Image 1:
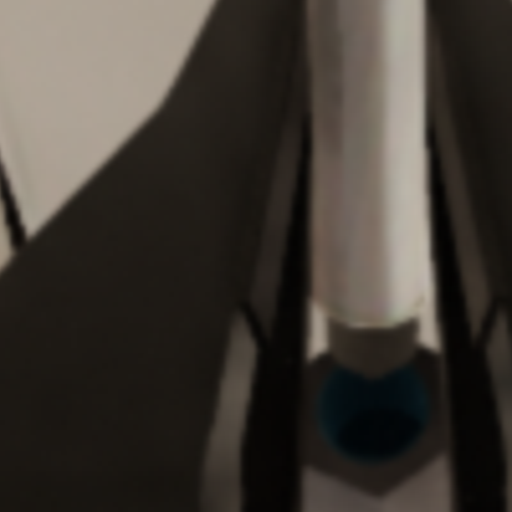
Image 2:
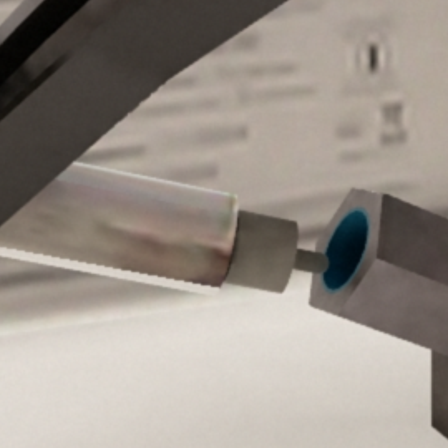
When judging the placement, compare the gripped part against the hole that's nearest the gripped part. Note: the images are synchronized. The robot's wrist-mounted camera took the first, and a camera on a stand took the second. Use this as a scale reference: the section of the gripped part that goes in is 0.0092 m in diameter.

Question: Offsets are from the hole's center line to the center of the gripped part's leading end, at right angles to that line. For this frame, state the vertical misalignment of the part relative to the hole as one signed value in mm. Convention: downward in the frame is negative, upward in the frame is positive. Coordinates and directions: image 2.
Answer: -2.5 mm

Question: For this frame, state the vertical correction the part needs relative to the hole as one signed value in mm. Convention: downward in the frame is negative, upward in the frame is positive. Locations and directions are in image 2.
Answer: +2.5 mm

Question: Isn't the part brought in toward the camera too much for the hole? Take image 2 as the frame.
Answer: No

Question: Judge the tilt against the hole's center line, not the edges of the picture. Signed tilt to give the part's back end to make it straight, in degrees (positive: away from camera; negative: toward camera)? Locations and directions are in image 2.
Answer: -11°

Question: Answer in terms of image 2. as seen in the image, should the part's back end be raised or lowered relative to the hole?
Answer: it should be raised.
